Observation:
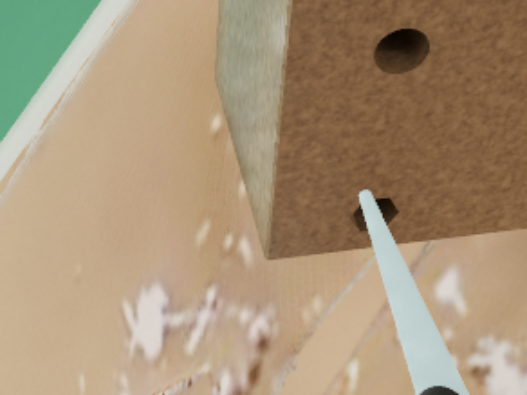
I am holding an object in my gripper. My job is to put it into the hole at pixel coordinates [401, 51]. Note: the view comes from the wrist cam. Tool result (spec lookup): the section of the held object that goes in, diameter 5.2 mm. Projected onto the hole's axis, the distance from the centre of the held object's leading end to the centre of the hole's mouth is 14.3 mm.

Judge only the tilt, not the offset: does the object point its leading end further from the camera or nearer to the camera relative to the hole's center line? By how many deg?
0.9° further
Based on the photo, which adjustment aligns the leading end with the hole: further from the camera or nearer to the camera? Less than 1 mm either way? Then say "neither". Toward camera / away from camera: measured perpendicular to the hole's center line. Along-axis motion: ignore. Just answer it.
nearer
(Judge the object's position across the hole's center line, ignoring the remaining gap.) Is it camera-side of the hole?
No.
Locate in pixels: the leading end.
[364, 194]
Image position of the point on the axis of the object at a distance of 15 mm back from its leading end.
[403, 295]
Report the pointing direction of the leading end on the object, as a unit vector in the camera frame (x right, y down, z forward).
[-0.30, -0.65, 0.70]
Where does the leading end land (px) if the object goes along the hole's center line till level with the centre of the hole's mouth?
[333, 109]
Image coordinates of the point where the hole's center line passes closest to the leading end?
[438, 134]
